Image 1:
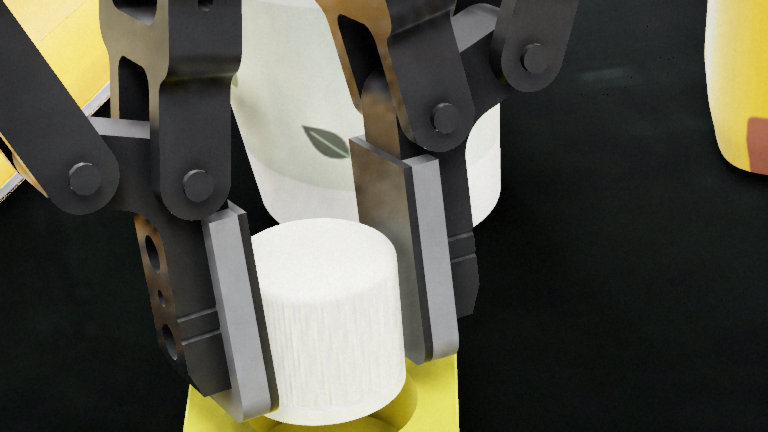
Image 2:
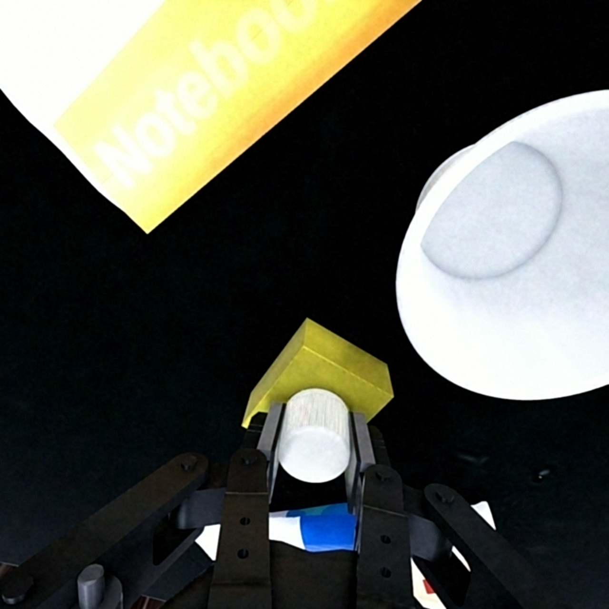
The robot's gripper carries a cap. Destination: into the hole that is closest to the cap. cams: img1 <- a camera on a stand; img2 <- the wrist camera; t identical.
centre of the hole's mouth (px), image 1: (329, 397)
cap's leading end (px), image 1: (323, 380)
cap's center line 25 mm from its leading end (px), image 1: (311, 256)
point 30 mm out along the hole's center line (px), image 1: (325, 255)
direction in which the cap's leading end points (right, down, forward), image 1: [0.07, 0.88, 0.47]
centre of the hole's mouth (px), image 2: (316, 414)
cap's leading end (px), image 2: (316, 415)
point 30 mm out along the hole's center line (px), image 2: (313, 469)
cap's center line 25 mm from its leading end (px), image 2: (313, 456)
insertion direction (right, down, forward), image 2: [0.07, -0.46, 0.88]
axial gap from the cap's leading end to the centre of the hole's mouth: 2.5 mm
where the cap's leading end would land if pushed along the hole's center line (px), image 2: (316, 411)
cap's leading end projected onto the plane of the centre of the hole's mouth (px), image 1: (324, 391)
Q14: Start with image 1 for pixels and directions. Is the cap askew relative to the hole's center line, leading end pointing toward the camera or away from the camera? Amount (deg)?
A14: toward, 5°
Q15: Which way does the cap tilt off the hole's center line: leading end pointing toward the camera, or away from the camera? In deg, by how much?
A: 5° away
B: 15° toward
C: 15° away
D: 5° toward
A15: D
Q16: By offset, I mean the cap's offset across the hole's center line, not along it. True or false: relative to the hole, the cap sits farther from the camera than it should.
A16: True
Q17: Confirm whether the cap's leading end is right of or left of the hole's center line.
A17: left
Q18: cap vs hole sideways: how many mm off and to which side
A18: 1.0 mm, left
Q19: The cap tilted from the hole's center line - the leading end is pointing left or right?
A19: right
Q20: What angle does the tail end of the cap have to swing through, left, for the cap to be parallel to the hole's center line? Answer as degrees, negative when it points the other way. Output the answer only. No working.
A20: -3
